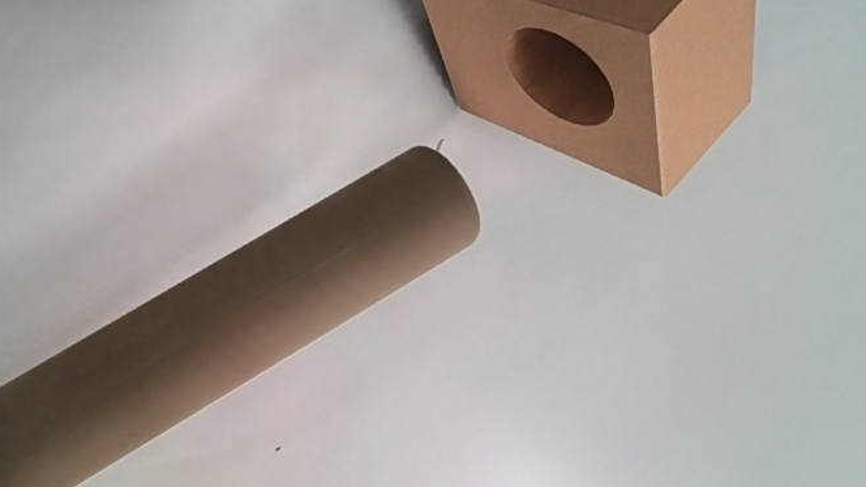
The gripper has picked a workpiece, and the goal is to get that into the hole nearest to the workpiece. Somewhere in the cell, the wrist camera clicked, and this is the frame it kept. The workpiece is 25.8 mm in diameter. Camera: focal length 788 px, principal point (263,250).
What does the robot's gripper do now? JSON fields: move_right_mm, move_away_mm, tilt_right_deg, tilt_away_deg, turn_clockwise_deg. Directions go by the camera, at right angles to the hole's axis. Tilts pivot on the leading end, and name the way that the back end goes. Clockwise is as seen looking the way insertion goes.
{"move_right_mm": 0.1, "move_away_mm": -1.9, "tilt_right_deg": 15, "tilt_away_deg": 2, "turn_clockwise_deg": 0}
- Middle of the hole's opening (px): (557,78)
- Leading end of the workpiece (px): (449,191)
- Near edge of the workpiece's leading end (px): (466,175)
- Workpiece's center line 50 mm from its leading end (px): (260,304)
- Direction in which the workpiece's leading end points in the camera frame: [0.86, -0.50, 0.14]
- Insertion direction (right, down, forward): [0.69, -0.71, 0.13]
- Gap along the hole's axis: 37 mm
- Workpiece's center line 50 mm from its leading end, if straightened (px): (298,352)
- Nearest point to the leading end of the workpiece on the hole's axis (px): (452,189)
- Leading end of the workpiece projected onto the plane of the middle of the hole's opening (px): (553,81)
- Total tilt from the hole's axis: 15 deg
